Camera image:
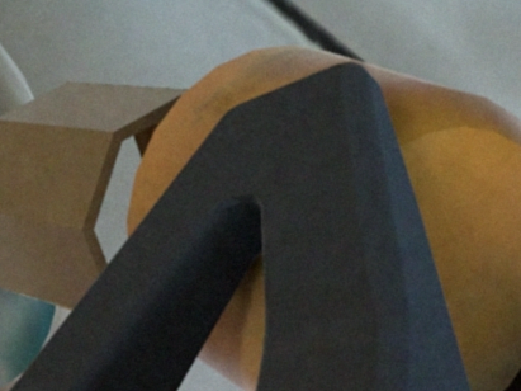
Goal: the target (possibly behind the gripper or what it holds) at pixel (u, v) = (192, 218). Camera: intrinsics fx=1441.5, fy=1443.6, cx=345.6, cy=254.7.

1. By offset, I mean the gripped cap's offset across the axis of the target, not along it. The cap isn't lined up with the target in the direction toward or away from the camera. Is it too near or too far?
Too near
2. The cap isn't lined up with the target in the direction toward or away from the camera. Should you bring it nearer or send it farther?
Farther
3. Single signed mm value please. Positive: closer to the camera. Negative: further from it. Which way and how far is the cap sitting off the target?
2.8
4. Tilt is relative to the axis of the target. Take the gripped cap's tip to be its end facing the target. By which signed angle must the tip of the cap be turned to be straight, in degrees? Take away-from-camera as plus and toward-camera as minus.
-5°
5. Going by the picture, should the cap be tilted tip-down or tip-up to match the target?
tip-down
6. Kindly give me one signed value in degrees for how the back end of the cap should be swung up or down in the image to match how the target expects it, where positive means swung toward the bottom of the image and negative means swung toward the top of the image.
-11°
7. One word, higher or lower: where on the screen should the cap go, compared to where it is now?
lower
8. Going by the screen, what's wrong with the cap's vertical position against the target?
It's high
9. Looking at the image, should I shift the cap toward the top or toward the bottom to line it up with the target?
Shift it toward the bottom of the image.
